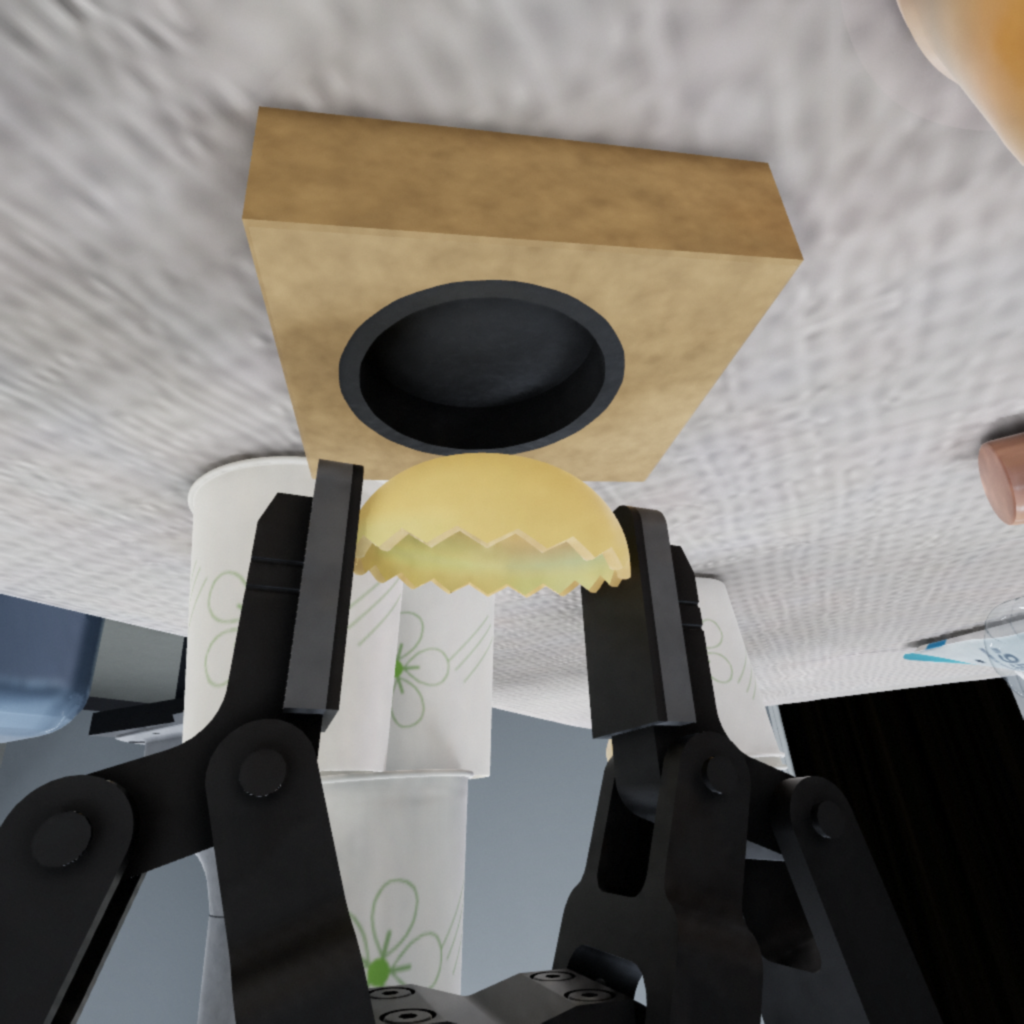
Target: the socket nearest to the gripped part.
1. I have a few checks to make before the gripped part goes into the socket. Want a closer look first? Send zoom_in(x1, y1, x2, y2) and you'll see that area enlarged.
zoom_in(240, 160, 710, 630)
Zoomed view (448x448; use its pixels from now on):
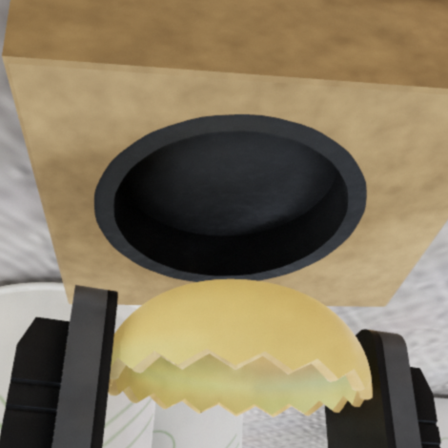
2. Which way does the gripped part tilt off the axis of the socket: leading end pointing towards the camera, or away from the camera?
Towards
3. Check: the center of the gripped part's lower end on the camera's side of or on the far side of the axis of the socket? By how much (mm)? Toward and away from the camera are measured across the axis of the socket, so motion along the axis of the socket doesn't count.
Camera's side, 0.4 mm
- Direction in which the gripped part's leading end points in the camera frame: [0.04, -0.96, 0.28]
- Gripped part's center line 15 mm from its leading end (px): (237, 377)
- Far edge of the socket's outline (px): (236, 275)
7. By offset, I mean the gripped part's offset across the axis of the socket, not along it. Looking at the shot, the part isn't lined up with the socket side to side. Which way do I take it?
Left
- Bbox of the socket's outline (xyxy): [113, 131, 347, 275]
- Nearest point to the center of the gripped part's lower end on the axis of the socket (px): (238, 298)
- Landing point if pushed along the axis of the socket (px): (235, 214)
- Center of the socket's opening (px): (232, 216)
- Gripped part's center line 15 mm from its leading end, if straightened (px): (247, 373)
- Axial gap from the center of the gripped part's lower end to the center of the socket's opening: 18.8 mm
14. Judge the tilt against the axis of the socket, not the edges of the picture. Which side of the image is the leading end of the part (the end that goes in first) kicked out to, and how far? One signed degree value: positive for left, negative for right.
-7°
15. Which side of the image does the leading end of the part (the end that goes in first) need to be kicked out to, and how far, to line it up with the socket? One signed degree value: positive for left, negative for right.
7°
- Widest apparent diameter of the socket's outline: 234 px
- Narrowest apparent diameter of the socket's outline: 144 px
